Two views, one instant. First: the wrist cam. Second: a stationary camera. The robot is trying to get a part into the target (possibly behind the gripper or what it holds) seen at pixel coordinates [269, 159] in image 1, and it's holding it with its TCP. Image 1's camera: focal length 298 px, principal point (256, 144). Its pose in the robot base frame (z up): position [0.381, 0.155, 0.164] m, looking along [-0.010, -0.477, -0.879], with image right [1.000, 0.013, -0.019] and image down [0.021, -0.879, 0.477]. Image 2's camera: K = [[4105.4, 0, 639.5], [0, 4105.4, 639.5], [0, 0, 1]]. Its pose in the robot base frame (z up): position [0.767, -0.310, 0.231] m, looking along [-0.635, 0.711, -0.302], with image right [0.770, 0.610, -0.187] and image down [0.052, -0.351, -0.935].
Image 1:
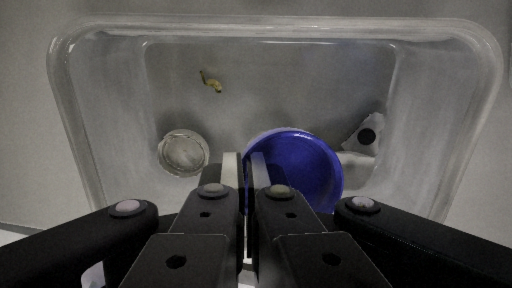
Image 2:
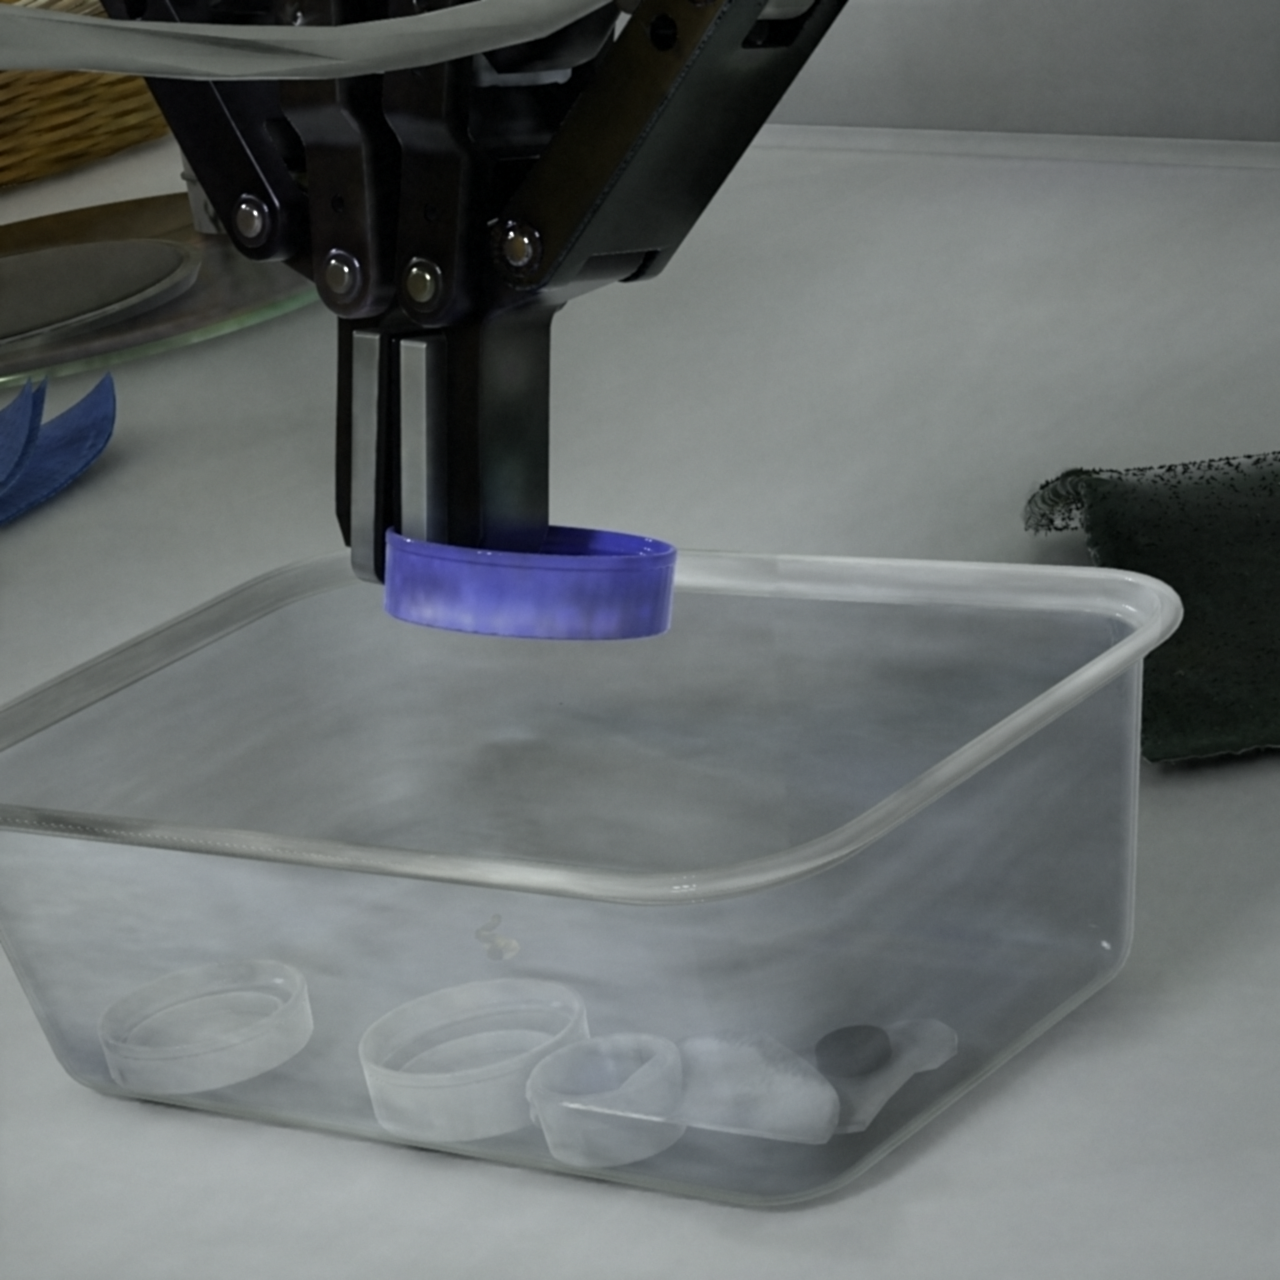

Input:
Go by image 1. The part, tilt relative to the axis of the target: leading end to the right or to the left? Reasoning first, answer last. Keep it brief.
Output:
Leading end at (285, 175)
10 mm back along its center line: (289, 184)
If it were straight, that would be at (286, 191)
The difference has a component of 3.1 px to the right
At about 2.7 px/mm, that's 3.1 / 2.7 = 1.1 mm
Its tail end leans asin(1.1 / 10) = 6° that way, so its leading end points to the left
Answer: left
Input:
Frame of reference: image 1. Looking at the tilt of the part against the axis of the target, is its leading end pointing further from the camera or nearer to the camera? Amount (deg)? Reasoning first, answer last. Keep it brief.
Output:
Leading end at (285, 175)
10 mm back along its center line: (289, 184)
If it were straight, that would be at (286, 191)
The difference has a component of 6.2 px nearer to the camera
At about 2.17 px/mm, that's 6.2 / 2.17 = 2.9 mm
Its tail end leans asin(2.9 / 10) = 17° that way, so its leading end points further from the camera
Answer: further, 17°
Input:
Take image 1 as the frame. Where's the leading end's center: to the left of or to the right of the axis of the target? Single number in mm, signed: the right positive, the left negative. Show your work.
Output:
Leading end at (285, 175), target at (269, 159)
Gap along the axis ≈ 10.5 mm
Pushed straight in, it lands at (283, 162)
Its miss has a component of 13.9 px to the right
Scale that way ≈ 2.31 px/mm
Offset = 13.9 / 2.31 = 6.0 mm
Answer: 6.0
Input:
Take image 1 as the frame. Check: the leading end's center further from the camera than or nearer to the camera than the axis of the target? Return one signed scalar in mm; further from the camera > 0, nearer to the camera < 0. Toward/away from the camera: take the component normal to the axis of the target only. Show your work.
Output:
Image 1: leading end at (285, 175), target at (269, 159)
Image 2: leading end at (527, 620), target at (514, 684)
Let g be the gap along the axis, d the offset away from image 1's camera, and s the offset to the right in image 1
s ≈ 6.0 mm
In image 1 it looks 7.0 mm out along the axis: 0.52 g + 0.85 d - 0.04 s = 7.0
In image 2 it looks 8.4 mm out along the axis: 0.95 g - 0.24 d - 0.19 s = 8.4
Solving: g = 10.6 mm, d = 2.1 mm
Answer: 2.1
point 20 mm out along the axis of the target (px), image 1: (270, 187)
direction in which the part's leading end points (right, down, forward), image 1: [-0.07, -0.19, 0.98]
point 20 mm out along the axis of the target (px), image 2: (486, 550)
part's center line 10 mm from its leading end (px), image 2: (531, 548)
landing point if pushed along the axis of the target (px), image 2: (541, 690)
